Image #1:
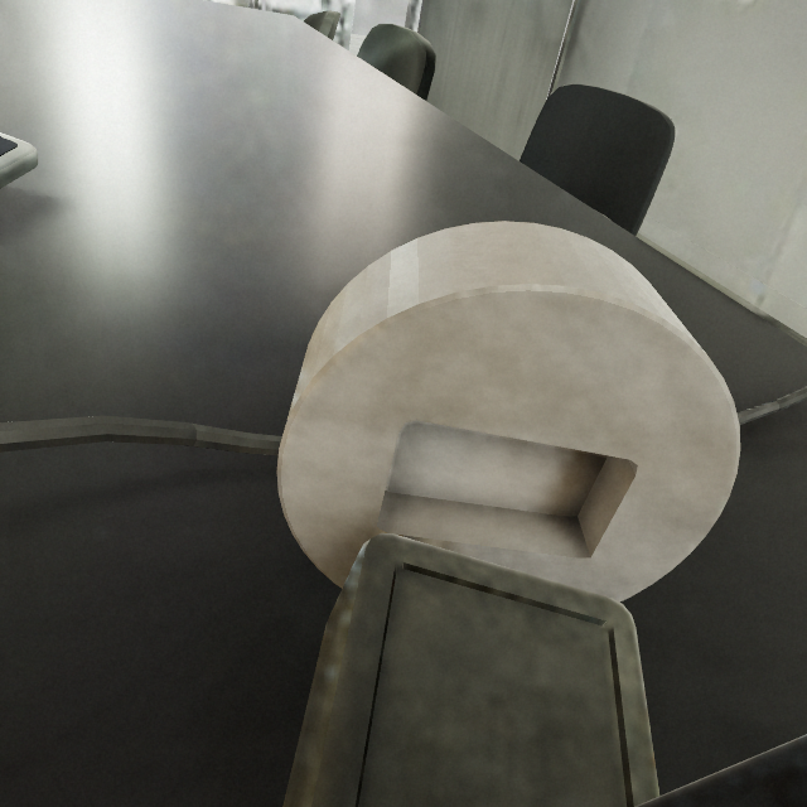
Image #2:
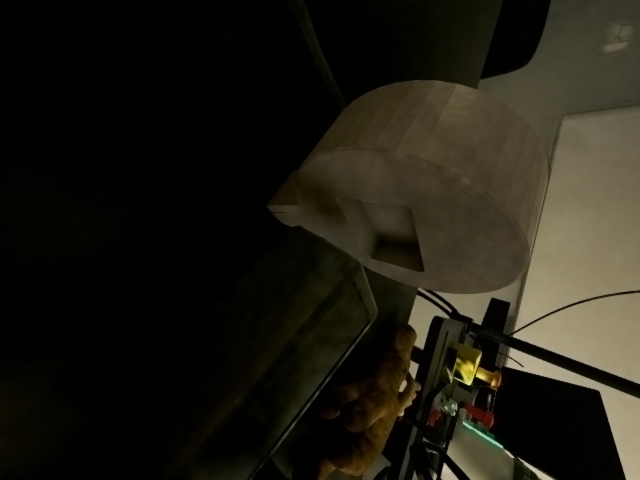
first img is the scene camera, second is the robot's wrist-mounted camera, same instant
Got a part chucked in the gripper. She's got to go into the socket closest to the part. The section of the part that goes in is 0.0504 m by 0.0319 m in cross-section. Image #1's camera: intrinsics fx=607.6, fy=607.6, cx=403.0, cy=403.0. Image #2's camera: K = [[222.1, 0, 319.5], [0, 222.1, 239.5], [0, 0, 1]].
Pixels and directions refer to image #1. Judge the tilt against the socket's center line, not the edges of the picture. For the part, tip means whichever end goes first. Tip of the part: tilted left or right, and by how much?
Right by 8°

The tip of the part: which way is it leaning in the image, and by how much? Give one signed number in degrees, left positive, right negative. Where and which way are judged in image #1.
-8°

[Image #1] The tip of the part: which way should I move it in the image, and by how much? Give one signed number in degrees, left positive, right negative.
8°

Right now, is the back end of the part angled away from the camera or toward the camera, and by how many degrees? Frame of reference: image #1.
Away from the camera, 8 degrees

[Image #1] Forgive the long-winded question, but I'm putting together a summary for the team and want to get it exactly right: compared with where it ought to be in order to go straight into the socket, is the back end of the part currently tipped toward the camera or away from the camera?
Away

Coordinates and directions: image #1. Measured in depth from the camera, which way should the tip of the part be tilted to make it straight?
Away from the camera

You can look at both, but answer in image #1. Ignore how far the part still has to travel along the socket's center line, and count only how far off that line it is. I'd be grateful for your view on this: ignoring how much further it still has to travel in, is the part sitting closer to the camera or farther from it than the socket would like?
farther

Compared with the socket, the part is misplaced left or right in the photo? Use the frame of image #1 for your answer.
Left

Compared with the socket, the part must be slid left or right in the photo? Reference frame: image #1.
Right

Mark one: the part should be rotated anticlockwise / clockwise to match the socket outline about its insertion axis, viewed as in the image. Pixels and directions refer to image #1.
anticlockwise

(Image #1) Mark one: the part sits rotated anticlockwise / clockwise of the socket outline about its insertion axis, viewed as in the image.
clockwise

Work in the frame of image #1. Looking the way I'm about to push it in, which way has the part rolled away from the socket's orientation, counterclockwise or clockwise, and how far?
Clockwise, 6°.
